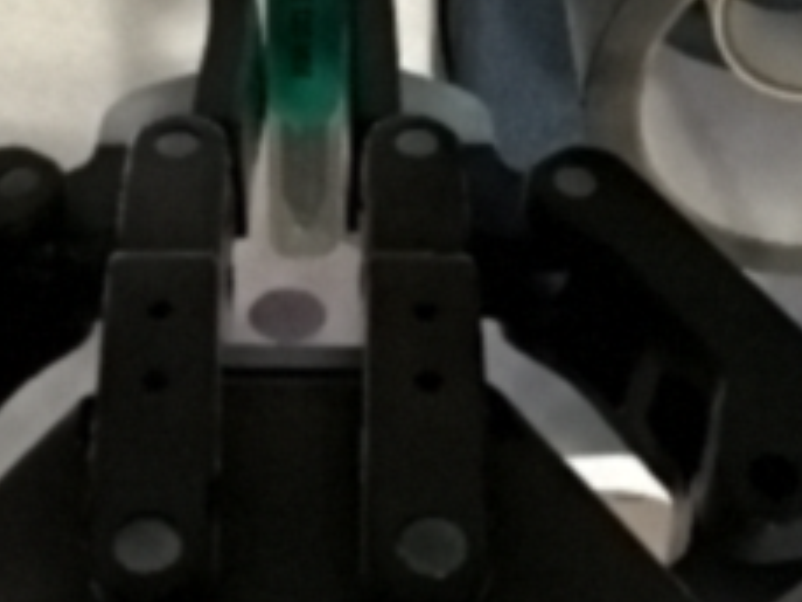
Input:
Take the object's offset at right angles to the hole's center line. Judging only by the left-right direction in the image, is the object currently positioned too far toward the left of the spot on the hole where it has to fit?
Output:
No
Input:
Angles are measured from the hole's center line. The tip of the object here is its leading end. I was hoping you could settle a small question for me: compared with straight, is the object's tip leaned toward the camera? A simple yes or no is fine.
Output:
No
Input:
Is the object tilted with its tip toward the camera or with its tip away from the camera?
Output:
It's tilted 8° with its tip away from the camera.
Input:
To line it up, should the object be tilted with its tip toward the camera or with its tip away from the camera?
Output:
Tilt it 8° with its tip toward the camera.
